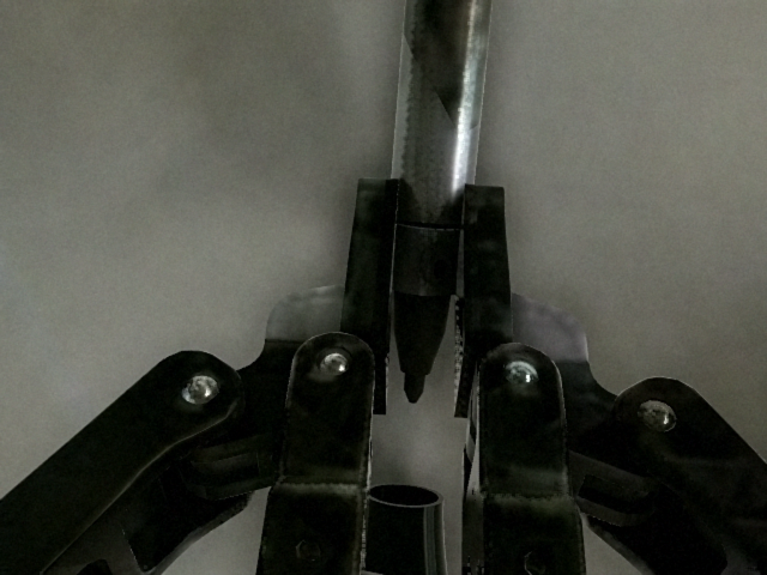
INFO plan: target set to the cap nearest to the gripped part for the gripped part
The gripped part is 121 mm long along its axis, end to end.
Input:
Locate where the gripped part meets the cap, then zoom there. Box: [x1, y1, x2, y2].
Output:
[280, 265, 590, 575]
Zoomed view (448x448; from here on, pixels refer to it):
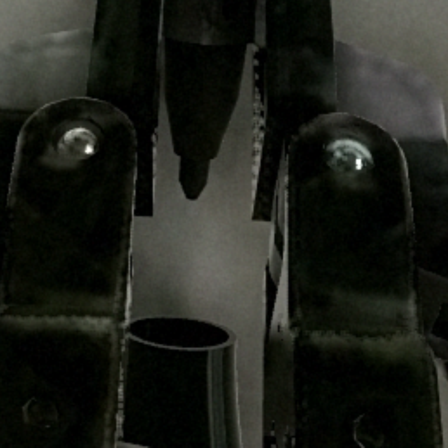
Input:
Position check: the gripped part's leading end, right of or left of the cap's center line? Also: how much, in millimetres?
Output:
right, 0.3 mm
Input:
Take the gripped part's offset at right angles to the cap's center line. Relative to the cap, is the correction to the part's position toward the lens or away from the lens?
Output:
Toward the lens
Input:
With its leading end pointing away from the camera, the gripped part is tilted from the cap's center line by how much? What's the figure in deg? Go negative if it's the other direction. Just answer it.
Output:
11.1
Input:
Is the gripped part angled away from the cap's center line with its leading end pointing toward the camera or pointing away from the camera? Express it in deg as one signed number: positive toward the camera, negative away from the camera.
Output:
-11.1
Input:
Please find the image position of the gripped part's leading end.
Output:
(191, 199)
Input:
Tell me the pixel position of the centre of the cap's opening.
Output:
(178, 332)
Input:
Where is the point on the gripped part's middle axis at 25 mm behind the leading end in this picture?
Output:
(207, 21)
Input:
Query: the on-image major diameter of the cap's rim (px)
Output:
102 px
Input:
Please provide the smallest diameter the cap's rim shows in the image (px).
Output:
29 px
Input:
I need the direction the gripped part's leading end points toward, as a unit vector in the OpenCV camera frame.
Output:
[-0.08, 0.97, 0.23]
